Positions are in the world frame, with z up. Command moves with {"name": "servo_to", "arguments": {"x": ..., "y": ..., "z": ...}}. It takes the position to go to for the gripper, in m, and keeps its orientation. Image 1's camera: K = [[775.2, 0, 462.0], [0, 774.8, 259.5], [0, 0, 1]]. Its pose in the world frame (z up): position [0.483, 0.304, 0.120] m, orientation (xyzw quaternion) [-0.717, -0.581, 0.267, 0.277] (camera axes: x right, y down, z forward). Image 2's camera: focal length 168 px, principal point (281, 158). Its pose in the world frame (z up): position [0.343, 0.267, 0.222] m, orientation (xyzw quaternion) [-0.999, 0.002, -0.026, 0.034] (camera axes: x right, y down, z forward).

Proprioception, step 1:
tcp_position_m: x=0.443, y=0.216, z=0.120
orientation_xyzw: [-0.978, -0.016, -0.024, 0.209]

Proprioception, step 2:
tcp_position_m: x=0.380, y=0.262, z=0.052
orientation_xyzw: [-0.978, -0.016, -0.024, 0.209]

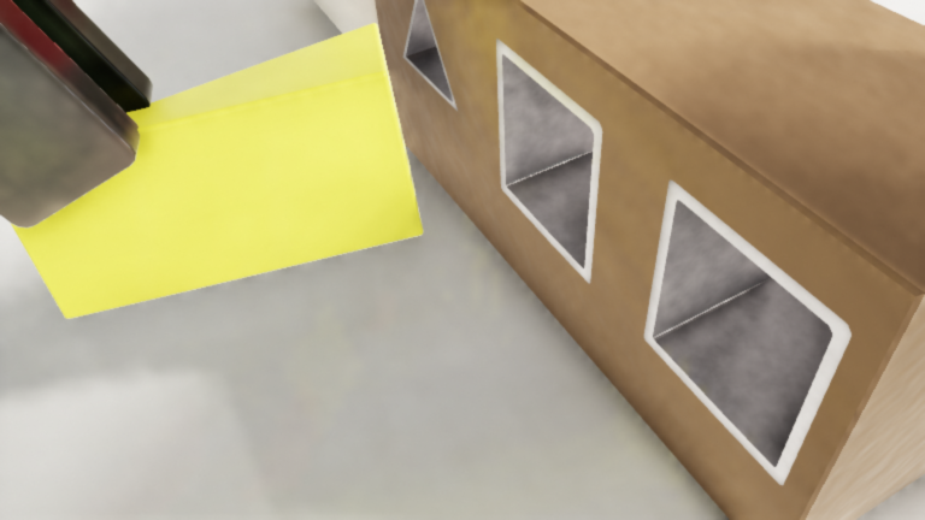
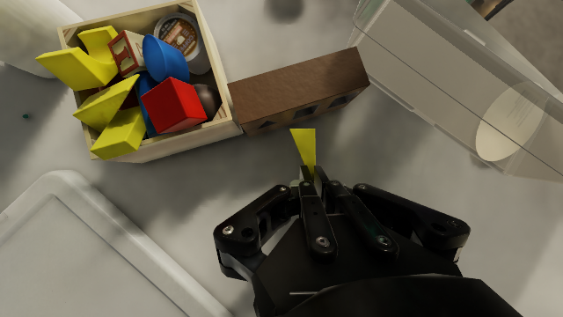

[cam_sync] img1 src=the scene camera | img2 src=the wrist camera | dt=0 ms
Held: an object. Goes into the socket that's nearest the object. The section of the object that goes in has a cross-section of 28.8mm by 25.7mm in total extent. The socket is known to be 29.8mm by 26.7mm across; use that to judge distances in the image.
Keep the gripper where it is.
{"name": "servo_to", "arguments": {"x": 0.380, "y": 0.262, "z": 0.052}}
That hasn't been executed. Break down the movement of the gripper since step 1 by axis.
x=-0.063, y=0.046, z=-0.068
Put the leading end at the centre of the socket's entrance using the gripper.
{"name": "servo_to", "arguments": {"x": 0.385, "y": 0.285, "z": 0.043}}
